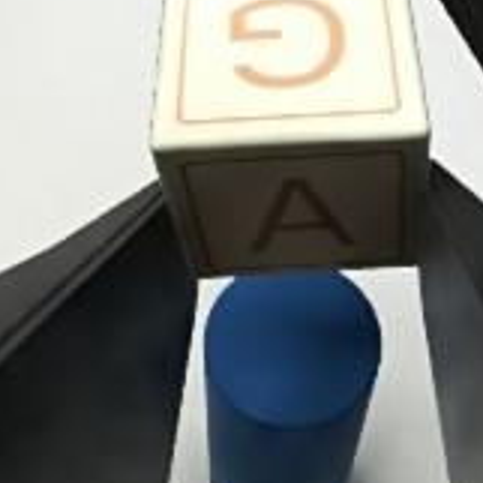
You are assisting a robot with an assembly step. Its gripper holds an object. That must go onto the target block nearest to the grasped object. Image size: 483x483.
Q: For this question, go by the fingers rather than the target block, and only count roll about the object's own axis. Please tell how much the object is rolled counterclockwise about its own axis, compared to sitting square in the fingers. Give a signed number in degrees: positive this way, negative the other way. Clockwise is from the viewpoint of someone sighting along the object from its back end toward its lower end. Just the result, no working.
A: 2
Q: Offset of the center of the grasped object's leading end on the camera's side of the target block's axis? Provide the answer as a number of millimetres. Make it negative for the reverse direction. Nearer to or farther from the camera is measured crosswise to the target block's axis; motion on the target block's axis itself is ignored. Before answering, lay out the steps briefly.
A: Lower end at (303, 185), target block at (293, 336)
Gap along the axis ≈ 32.9 mm
Pushed straight on, it lands at (292, 301)
Its miss has a component of 35.0 px farther from the camera
Scale that way ≈ 5.81 px/mm
Offset = 35.0 / 5.81 = 6.0 mm
=> -6.0
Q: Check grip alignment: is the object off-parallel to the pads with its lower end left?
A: yes
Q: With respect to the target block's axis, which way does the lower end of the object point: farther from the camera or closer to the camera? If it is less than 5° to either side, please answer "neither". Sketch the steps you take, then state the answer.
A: If it were straight, the object would be seen about 35° from end-on
It's seen about 34° from end-on
Its back end leans 35 - 34 = 1° closer to the camera, so its lower end points farther from the camera
=> neither
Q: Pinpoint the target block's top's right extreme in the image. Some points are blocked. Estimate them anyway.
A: (383, 345)
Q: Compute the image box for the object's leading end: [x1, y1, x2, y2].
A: [189, 100, 425, 284]
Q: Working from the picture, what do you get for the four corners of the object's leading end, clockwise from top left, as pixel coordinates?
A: (197, 112), (401, 100), (425, 269), (189, 284)
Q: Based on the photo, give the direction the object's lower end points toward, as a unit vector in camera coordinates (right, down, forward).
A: [0.02, 0.67, 0.74]
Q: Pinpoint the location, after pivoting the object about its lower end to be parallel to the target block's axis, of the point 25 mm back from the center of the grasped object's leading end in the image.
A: (316, 63)
